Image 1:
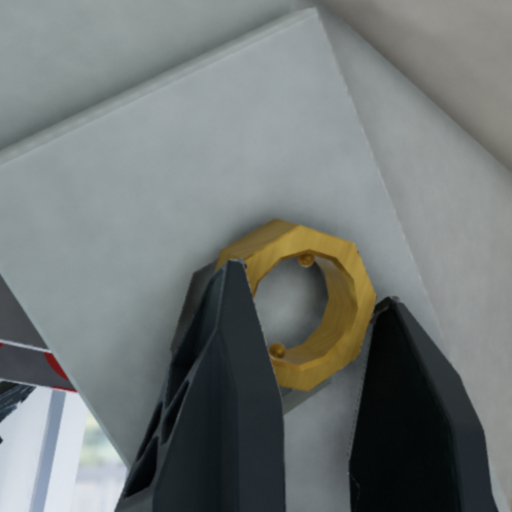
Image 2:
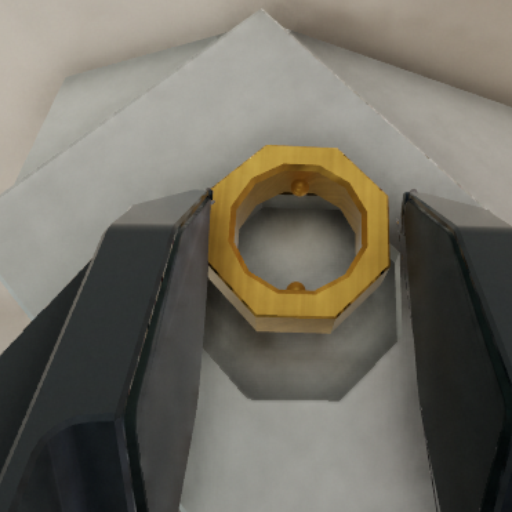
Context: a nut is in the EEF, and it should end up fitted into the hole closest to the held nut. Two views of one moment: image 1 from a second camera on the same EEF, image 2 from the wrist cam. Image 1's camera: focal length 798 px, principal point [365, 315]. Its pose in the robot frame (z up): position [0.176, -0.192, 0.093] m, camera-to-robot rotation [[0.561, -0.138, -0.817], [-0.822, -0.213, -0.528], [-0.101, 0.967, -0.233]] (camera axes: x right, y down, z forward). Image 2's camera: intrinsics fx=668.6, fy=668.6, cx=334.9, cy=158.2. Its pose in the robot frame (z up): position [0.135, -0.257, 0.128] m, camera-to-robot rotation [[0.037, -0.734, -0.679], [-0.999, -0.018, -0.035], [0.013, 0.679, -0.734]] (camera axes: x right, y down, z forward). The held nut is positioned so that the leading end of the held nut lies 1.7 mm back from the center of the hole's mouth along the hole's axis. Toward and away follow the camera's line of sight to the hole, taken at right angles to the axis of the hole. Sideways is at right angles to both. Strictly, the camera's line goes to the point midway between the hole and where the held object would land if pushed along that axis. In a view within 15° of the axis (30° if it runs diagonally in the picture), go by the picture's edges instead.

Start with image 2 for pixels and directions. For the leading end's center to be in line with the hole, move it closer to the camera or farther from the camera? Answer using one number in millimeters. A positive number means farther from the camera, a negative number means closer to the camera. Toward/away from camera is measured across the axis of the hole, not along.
-7

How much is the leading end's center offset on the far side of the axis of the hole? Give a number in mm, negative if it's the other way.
+7

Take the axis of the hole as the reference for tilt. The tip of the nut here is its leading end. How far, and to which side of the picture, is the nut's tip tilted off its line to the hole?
2° to the left

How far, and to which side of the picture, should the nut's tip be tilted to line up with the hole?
2° to the right
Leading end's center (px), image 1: [279, 299]
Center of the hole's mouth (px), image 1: [266, 331]
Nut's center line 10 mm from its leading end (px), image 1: [304, 311]
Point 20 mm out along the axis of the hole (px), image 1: [315, 361]
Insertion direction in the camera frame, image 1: [-0.49, -0.22, 0.84]
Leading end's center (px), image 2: [296, 248]
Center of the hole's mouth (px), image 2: [297, 290]
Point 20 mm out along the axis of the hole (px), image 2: [297, 251]
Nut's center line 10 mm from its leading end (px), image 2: [299, 226]
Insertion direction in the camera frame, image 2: [-0.05, 0.44, 0.90]
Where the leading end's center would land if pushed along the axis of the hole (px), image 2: [297, 251]
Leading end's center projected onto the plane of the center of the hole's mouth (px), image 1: [275, 297]

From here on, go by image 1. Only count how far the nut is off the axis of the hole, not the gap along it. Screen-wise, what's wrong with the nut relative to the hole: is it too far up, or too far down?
It's too far up on the screen.
